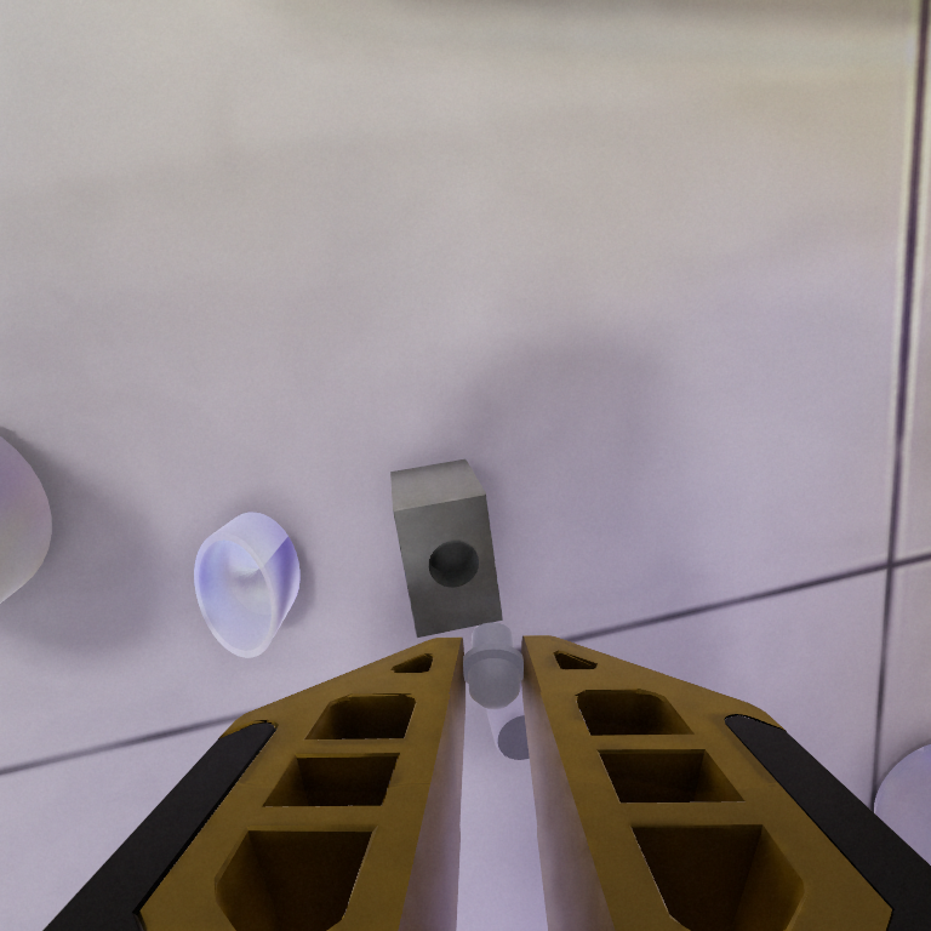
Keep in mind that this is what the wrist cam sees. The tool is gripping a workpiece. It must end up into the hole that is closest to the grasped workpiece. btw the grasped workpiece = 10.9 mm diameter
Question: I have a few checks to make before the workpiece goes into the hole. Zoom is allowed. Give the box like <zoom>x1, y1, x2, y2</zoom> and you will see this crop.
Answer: <zoom>350, 500, 590, 740</zoom>
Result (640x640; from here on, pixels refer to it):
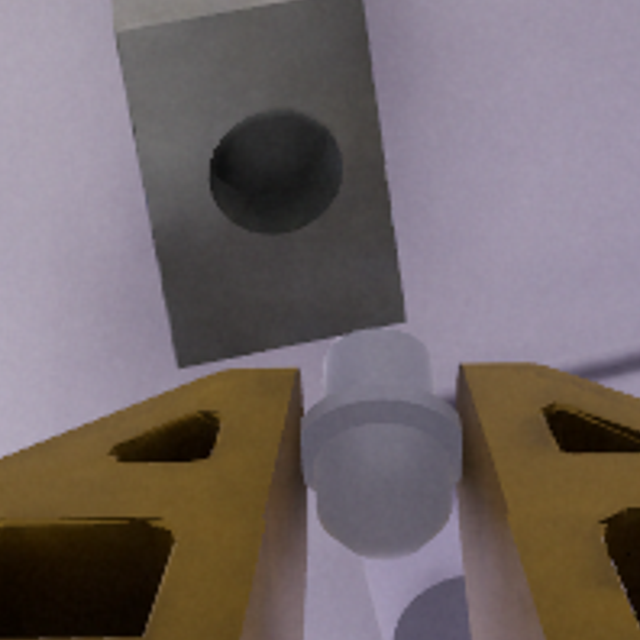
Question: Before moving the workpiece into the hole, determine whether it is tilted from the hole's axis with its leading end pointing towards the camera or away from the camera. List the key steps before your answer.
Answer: Leading end at [378, 366]
10 mm back along its center line: [383, 496]
If it were straight, that would be at [410, 457]
The difference has a component of 33.8 px away from the camera
At about 13.87 px/mm, that's 33.8 / 13.87 = 2.4 mm
Its rear end leans asin(2.4 / 10) = 14° that way, so its leading end points towards the camera
=> Towards
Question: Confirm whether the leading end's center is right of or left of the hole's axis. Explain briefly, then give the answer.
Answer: Leading end at [378, 366], hole at [276, 173]
Gap along the axis ≈ 30.7 mm
Pushed straight in, it lands at [310, 170]
Its miss has a component of 33.1 px right
Scale that way ≈ 11.52 px/mm
Offset = 33.1 / 11.52 = 2.9 mm
=> Right
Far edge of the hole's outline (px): [295, 230]
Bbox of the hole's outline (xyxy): [208, 110, 343, 234]
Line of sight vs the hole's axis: 26°
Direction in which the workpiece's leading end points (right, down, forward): [0.01, -0.53, 0.85]
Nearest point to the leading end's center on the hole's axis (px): [334, 369]
